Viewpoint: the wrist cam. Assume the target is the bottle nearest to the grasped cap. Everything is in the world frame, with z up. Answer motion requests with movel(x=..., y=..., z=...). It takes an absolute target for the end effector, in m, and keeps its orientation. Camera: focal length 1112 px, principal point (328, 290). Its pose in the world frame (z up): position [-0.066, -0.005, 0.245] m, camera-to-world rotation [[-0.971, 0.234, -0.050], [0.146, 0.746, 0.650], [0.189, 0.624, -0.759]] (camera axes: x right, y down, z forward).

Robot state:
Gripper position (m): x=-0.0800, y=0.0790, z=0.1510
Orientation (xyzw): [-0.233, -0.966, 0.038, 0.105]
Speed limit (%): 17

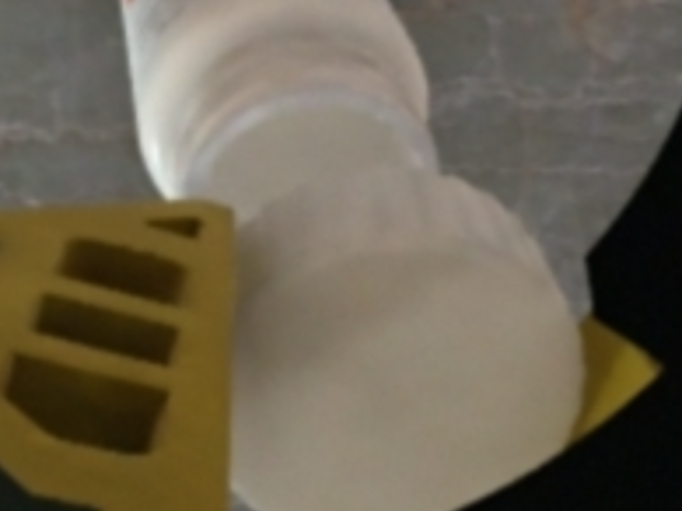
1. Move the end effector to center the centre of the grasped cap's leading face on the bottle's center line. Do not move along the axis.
movel(x=-0.0774, y=0.0796, z=0.1510)
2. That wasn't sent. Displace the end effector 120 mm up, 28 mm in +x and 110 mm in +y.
movel(x=-0.0520, y=0.1890, z=0.2710)
